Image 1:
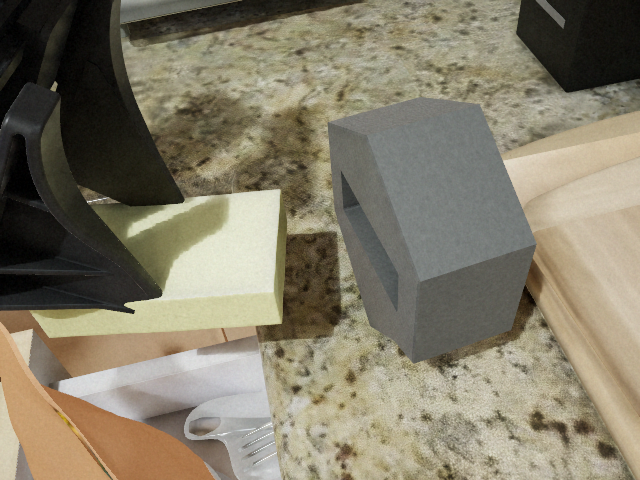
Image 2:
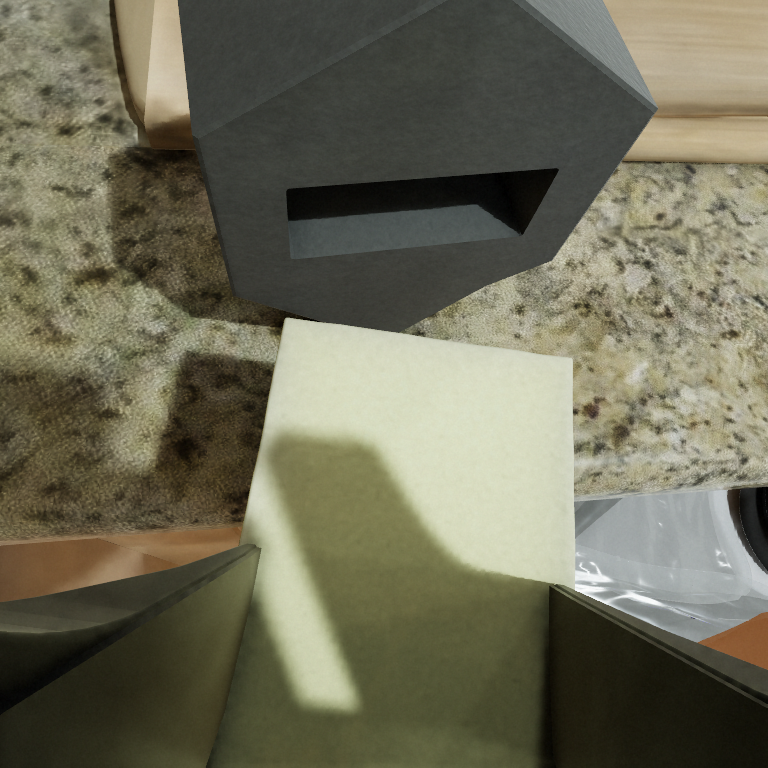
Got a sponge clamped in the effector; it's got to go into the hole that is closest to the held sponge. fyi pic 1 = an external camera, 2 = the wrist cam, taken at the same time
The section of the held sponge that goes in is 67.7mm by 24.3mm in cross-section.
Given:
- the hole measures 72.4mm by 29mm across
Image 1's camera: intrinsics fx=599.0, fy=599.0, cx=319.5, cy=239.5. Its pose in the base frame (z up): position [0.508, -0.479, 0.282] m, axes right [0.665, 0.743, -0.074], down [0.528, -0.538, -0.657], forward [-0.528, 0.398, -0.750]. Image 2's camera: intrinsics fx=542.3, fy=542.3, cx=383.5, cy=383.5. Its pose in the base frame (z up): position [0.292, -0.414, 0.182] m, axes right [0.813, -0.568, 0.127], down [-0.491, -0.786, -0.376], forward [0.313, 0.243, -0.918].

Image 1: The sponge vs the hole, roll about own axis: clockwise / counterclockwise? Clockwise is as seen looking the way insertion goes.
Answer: Counterclockwise
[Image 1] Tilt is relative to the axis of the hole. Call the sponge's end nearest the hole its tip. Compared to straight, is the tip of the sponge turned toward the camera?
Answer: Yes
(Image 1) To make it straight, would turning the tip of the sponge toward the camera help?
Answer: No
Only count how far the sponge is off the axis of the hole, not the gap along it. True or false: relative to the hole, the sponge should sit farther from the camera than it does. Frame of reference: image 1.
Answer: False
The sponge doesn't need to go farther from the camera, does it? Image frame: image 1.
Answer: No, it doesn't.
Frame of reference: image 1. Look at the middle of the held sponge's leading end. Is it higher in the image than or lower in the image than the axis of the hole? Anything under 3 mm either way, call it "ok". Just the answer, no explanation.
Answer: Higher
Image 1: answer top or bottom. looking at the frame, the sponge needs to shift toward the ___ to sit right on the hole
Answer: bottom
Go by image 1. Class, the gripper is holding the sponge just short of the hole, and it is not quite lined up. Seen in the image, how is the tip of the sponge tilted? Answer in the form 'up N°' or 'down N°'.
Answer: down 13°
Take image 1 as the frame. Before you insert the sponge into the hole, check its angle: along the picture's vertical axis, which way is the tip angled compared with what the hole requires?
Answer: Down
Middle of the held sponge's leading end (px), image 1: [281, 252]
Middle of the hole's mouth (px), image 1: [367, 238]
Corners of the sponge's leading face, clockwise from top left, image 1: [281, 188], [288, 221], [282, 324], [274, 291]
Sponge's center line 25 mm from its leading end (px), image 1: [231, 256]
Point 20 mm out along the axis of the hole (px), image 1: [328, 250]
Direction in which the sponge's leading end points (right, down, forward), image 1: [0.99, -0.07, -0.08]
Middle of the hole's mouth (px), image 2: [419, 215]
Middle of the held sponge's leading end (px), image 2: [423, 356]
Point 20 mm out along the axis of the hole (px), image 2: [437, 277]
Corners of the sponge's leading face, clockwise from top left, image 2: [284, 314], [574, 356], [538, 391], [292, 356]
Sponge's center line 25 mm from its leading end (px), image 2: [412, 454]
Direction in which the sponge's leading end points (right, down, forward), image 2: [0.12, -0.93, 0.36]
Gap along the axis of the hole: 41 mm
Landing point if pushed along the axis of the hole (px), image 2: [388, 222]
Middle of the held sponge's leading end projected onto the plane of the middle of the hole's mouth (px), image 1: [361, 228]
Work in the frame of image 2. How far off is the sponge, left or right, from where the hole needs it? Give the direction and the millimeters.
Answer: 9 mm left
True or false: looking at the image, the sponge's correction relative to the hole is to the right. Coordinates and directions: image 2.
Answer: True
